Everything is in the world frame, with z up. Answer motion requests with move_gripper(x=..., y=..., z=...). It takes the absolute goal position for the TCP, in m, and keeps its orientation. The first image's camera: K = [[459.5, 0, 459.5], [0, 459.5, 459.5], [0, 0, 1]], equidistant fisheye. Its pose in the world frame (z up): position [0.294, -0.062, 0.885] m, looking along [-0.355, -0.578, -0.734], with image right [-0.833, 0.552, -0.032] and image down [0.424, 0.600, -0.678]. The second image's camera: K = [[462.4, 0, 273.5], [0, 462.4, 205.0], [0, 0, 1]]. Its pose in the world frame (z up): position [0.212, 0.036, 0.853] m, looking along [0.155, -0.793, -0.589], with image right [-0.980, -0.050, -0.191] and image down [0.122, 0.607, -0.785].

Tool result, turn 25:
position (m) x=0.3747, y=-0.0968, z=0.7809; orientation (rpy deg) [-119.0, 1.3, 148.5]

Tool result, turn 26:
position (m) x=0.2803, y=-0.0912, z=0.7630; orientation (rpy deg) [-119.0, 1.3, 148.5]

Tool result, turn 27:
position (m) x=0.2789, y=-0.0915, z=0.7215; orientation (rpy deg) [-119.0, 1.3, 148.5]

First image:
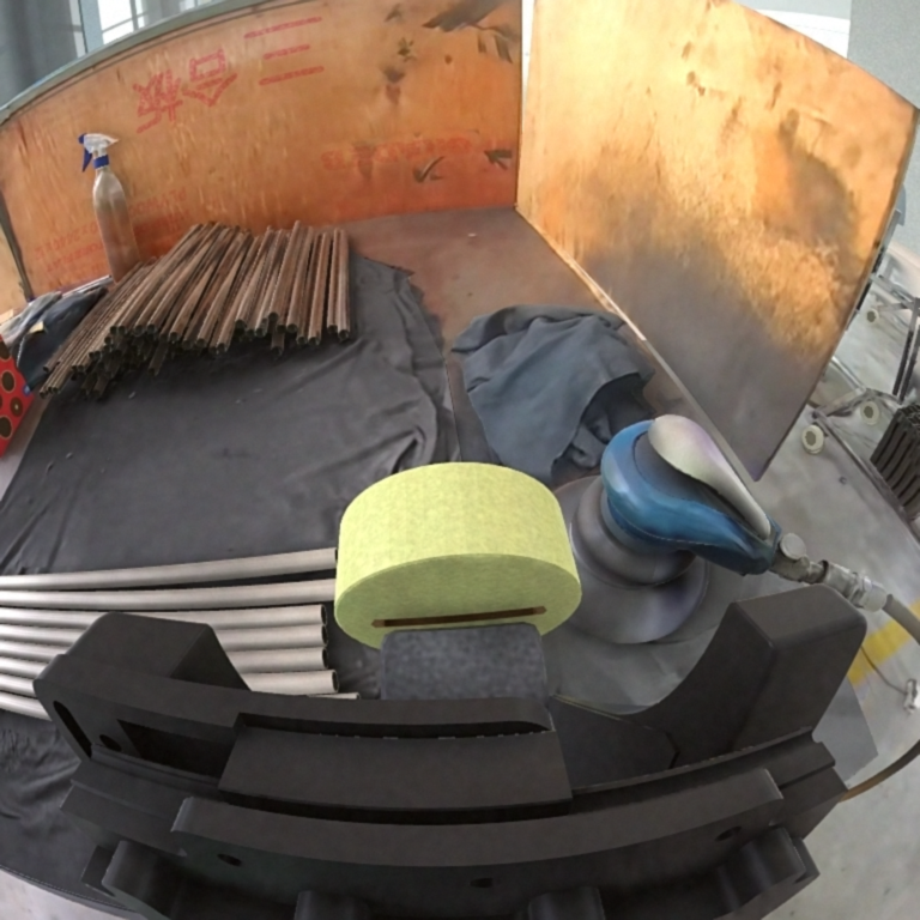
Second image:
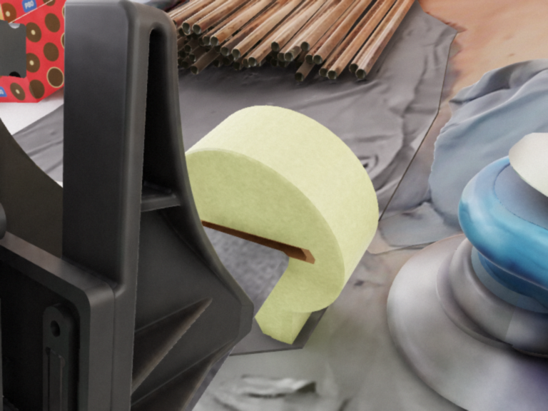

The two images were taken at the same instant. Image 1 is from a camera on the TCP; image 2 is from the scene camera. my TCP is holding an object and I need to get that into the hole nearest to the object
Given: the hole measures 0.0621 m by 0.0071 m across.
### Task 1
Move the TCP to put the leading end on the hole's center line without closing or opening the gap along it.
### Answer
move_gripper(x=0.2788, y=-0.0915, z=0.7153)
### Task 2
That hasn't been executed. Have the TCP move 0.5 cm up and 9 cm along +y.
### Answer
move_gripper(x=0.2789, y=-0.0015, z=0.7265)
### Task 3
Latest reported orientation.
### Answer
[-119.0, 1.3, 148.5]
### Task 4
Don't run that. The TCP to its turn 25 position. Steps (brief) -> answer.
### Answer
Now at x=0.2789, y=-0.0915, z=0.7215
Move by x=0.0958, y=-0.0053, z=0.0594
x: 0.2789 + 0.0958 = 0.3747
y: -0.0915 - 0.0053 = -0.0968
z: 0.7215 + 0.0594 = 0.7809
Final answer: move_gripper(x=0.3747, y=-0.0968, z=0.7809)
